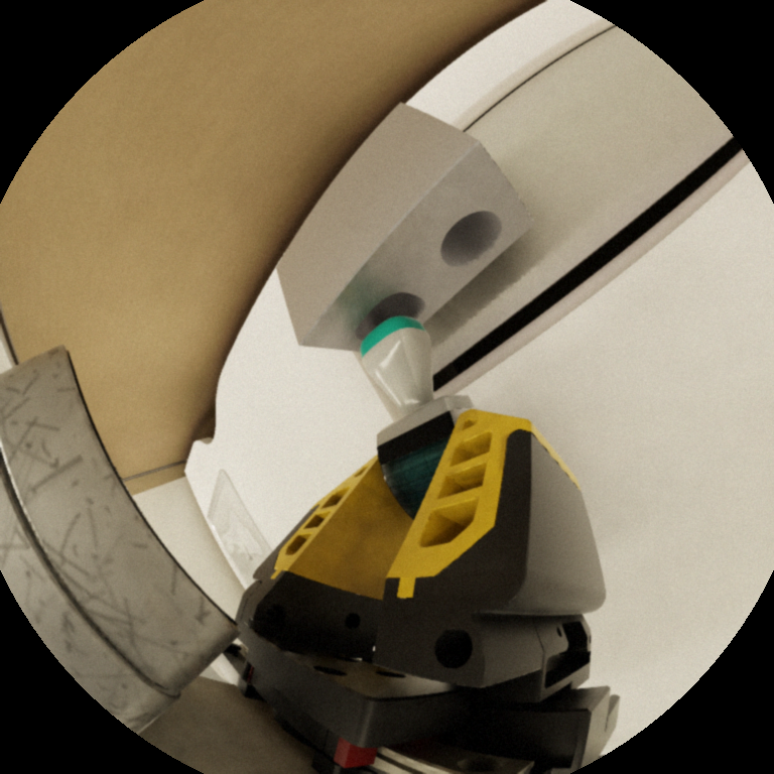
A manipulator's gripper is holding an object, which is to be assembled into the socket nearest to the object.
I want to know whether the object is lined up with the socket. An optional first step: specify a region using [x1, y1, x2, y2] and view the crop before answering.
[270, 290, 530, 550]
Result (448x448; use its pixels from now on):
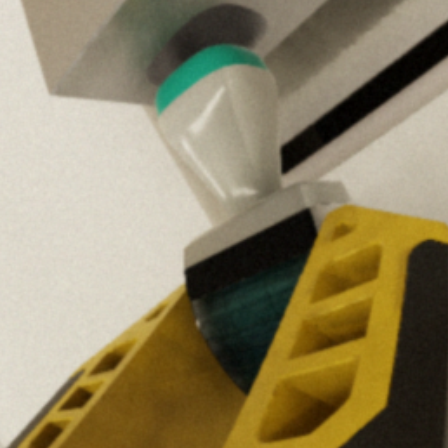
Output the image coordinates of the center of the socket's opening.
(208, 50)
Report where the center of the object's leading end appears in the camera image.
(203, 69)
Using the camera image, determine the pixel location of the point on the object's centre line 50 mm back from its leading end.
(279, 265)
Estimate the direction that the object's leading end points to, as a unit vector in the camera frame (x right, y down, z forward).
[-0.32, -0.89, 0.31]
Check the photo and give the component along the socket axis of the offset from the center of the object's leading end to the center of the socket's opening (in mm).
2.6 mm
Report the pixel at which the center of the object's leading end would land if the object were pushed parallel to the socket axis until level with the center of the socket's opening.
(199, 60)
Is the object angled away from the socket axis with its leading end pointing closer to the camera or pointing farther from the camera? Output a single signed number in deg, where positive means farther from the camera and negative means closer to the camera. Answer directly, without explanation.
-2
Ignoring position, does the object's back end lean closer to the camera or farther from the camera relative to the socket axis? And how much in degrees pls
farther, 2 degrees
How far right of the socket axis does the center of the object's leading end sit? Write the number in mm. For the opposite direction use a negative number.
-3.1
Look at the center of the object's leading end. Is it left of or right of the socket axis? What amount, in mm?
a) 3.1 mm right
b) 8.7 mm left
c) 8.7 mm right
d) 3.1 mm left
d
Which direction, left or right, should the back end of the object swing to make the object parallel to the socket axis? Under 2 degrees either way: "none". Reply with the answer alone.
right
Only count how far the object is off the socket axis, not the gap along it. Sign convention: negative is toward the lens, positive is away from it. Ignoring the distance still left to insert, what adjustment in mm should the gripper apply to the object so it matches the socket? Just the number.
-2.2
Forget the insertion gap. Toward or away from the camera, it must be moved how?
Toward the camera
